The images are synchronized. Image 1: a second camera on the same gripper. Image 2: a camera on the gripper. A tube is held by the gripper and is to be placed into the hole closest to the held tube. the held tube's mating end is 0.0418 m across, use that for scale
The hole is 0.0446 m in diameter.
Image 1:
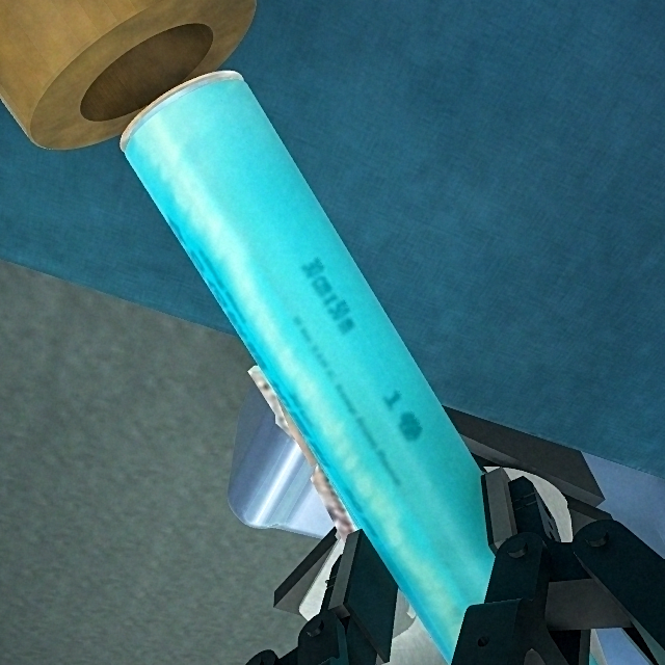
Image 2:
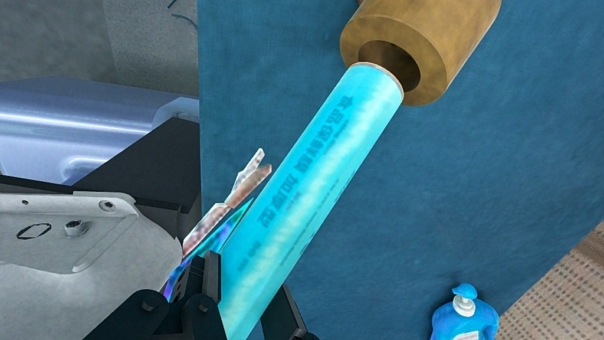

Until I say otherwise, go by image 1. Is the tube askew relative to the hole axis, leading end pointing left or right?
Right
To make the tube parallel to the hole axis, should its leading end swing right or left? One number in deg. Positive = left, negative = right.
2.3
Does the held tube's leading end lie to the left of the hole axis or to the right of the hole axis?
Right
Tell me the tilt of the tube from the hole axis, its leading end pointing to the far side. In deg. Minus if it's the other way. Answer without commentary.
3.7
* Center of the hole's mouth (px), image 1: (148, 75)
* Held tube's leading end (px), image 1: (180, 110)
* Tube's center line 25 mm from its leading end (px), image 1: (226, 184)
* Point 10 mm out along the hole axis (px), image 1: (169, 105)
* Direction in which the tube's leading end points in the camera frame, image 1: [-0.52, -0.85, -0.10]
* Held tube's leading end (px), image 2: (374, 85)
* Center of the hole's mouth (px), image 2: (387, 68)
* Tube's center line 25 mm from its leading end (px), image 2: (354, 114)
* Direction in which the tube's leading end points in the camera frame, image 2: [0.57, -0.82, 0.11]
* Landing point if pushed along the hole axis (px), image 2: (385, 70)
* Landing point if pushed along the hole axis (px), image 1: (155, 74)
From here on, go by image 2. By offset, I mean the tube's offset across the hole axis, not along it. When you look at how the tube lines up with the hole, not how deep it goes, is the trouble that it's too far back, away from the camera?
Yes
